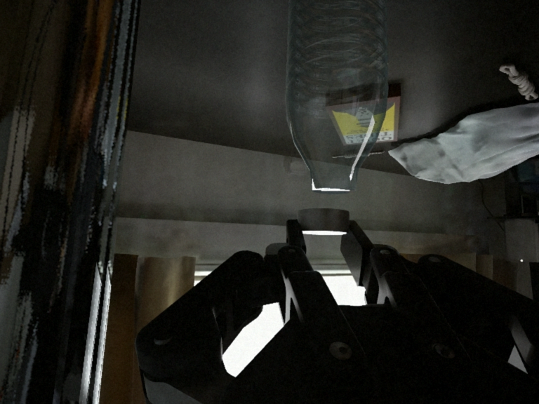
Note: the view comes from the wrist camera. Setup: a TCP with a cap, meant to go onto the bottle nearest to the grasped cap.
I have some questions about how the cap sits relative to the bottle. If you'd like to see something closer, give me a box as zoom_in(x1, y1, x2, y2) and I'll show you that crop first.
zoom_in(260, 140, 380, 260)
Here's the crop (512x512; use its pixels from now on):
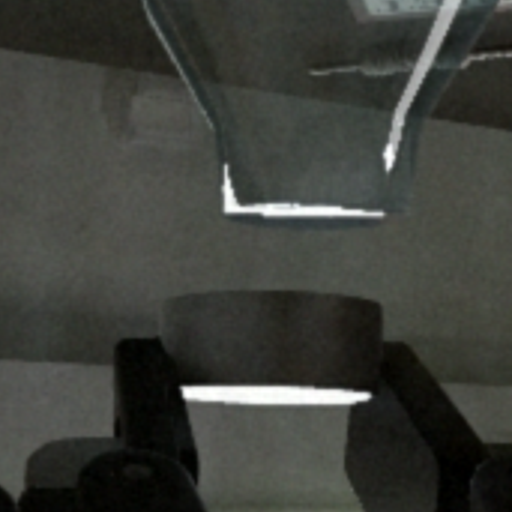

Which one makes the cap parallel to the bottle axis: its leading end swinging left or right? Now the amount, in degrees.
0°

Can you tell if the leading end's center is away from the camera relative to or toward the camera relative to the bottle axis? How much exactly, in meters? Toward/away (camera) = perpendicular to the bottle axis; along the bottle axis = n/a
Unclear from this view: somewhere between 0.0060 m toward and 0.0040 m away. A closer look or another angle would help.

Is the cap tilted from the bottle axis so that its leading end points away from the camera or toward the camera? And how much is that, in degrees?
3° away

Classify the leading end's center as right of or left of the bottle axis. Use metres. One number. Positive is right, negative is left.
-0.0060

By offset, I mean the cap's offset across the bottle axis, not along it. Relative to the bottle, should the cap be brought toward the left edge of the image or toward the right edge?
It should be brought toward the right edge.

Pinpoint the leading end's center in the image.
(269, 307)

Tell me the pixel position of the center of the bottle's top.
(314, 215)

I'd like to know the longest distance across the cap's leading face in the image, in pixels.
222

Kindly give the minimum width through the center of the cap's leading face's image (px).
32

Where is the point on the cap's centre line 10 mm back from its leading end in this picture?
(268, 381)

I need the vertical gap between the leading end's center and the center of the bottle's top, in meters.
0.0130

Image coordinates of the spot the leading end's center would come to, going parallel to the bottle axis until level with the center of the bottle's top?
(270, 213)
